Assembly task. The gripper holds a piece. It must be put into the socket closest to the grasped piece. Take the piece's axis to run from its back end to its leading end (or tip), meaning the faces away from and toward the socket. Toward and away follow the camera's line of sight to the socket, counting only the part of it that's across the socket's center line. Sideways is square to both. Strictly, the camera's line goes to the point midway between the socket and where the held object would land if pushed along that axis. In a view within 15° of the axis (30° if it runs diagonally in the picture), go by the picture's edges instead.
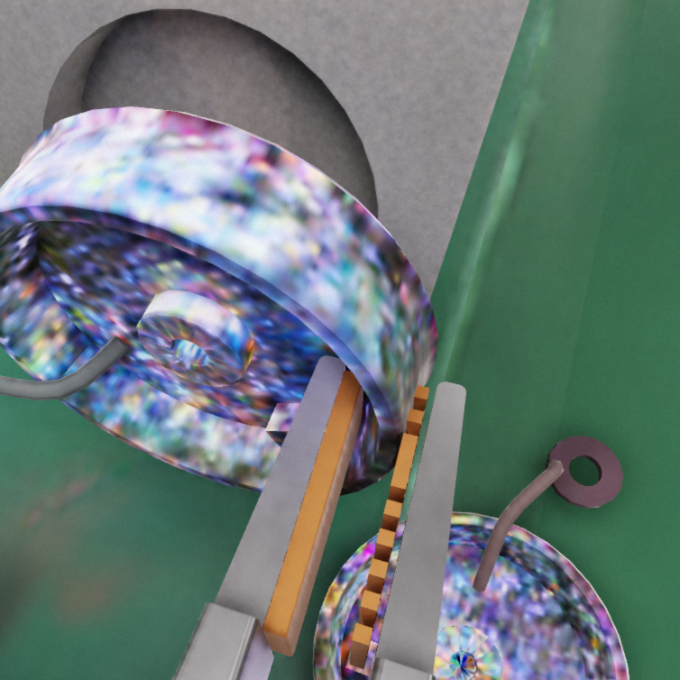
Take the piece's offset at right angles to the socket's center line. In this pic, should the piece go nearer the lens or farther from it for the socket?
Farther

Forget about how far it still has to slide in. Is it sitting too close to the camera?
Yes

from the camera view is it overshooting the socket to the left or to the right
to the right

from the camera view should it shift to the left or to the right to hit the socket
to the left

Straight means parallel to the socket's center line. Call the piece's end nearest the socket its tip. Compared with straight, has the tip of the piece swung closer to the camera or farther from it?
closer

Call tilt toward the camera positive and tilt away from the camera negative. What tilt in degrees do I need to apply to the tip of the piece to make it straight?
-14°
